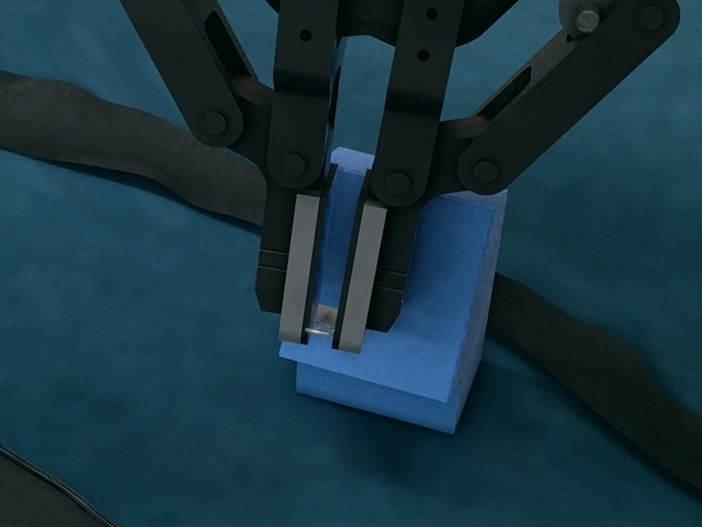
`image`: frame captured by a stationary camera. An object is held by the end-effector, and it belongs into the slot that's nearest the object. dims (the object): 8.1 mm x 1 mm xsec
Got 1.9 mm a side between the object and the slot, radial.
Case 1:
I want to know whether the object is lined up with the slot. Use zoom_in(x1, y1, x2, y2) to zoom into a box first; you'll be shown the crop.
zoom_in(250, 260, 380, 390)
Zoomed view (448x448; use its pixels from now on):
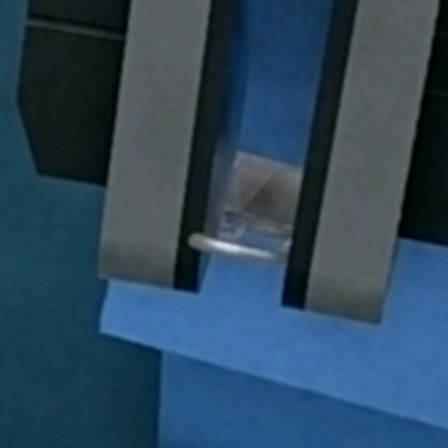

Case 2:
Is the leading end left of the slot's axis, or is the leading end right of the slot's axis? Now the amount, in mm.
0.2 mm left

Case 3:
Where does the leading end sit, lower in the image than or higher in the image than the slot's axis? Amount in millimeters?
1.7 mm higher

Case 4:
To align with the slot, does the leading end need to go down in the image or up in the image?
Down

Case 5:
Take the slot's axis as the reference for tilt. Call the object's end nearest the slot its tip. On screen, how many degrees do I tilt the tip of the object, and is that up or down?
12°, up

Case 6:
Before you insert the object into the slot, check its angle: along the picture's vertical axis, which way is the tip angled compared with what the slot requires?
Down

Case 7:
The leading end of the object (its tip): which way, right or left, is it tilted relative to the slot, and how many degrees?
Left, 9°

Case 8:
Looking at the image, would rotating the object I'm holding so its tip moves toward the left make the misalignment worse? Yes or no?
Yes

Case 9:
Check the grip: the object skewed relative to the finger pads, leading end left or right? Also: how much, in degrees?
0°

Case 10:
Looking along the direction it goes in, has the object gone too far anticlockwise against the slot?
Yes

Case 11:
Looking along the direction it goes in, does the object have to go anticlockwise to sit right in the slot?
No

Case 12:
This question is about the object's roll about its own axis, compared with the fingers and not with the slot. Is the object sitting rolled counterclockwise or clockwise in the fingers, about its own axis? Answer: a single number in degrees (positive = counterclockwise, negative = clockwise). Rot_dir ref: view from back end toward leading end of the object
-1
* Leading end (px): (270, 225)
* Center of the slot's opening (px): (306, 209)
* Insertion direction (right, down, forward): [0.21, -0.23, 0.95]
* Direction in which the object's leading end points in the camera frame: [0.05, -0.02, 1.00]
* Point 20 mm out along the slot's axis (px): (243, 284)
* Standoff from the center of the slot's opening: 10.8 mm
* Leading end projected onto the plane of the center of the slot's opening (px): (304, 185)
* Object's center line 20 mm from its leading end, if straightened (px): (203, 303)
